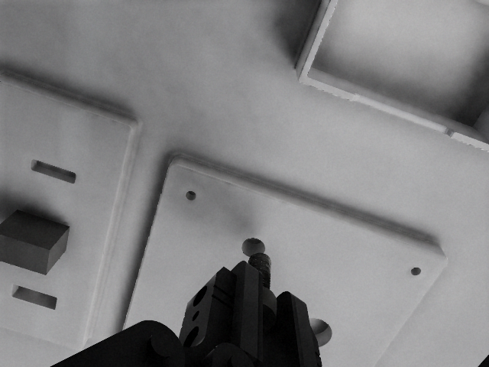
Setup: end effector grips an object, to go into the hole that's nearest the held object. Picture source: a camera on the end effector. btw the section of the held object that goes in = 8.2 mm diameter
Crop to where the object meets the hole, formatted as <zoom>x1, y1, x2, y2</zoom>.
<zoom>190, 190, 290, 290</zoom>
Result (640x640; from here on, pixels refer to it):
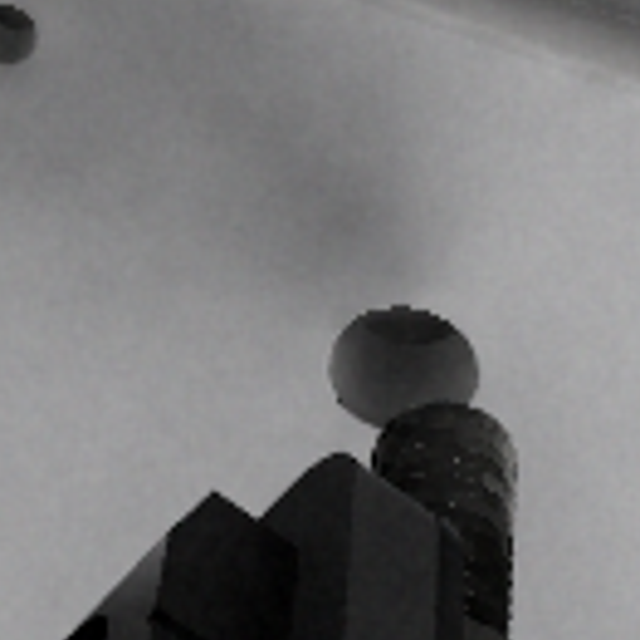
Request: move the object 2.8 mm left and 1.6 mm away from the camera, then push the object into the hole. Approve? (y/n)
Yes. It's already straight, so go ahead.
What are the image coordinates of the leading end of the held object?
(444, 458)
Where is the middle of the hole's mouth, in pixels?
(402, 371)
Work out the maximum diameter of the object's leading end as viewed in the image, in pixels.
146
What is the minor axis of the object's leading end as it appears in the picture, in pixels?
119
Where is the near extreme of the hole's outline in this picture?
(407, 309)
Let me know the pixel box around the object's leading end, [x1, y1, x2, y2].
[371, 397, 517, 518]
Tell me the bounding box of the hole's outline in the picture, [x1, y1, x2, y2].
[329, 309, 476, 433]
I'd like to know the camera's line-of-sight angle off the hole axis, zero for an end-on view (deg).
35.1
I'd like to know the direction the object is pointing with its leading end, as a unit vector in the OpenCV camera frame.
[0.08, -0.44, 0.90]
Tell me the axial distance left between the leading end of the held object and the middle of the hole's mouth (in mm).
10.2
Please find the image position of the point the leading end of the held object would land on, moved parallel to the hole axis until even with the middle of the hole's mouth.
(451, 354)
